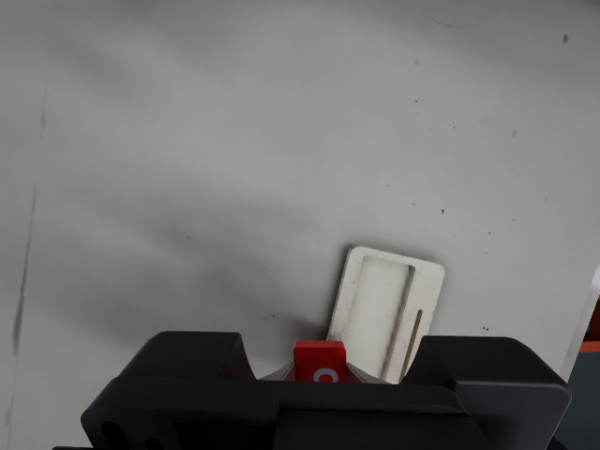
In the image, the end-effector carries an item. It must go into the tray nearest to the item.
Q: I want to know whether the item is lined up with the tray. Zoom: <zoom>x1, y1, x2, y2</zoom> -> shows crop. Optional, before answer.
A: <zoom>190, 100, 540, 450</zoom>
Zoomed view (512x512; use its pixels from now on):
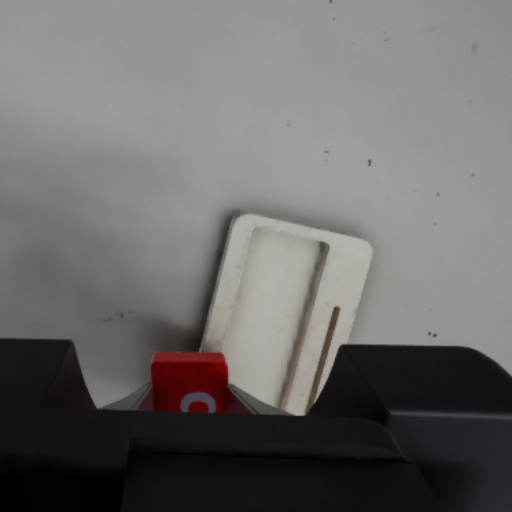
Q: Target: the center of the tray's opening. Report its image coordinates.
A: [263, 344]
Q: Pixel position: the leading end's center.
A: [189, 389]
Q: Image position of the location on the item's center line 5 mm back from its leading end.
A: [189, 395]
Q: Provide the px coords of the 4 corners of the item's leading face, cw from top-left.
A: [152, 351], [225, 351], [227, 427], [154, 426]
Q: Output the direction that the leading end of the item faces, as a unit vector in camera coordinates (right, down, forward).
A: [0.06, 0.04, 1.00]
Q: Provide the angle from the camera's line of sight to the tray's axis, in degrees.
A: 32°
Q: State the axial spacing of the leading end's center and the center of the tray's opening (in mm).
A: 10.0 mm
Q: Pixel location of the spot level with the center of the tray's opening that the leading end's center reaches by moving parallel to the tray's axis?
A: [189, 374]
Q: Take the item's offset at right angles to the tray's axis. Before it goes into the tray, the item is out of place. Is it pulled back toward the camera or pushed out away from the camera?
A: Pushed out
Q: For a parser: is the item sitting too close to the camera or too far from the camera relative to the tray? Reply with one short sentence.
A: It is too far from the camera.
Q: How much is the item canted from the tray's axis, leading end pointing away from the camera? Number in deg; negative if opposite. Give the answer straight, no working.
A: 7
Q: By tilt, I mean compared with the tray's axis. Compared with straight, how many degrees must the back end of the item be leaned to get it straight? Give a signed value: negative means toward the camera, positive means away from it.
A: +7°
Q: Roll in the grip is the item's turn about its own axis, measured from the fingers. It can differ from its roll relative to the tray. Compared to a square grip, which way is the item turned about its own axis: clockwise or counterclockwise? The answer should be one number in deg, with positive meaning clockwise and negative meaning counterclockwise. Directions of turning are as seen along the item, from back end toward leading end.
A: -1
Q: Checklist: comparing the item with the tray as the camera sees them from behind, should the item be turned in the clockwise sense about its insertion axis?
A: Yes
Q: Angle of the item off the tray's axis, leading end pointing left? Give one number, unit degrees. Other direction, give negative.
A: 2
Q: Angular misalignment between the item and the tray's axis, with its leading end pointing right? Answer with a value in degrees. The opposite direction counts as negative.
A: -2
